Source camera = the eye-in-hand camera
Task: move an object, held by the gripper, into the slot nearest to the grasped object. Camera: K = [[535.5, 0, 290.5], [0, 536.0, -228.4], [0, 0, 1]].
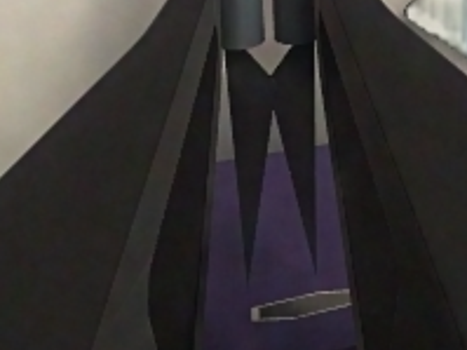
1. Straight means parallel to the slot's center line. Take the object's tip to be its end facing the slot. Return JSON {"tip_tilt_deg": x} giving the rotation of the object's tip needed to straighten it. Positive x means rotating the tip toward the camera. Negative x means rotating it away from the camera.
{"tip_tilt_deg": -2}
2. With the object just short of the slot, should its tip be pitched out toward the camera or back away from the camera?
Back away from the camera
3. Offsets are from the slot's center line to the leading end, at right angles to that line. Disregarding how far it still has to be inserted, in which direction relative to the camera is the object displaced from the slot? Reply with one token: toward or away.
away
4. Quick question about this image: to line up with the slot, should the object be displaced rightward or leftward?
It should be displaced rightward.
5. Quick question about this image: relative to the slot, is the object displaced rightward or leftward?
It's displaced leftward.
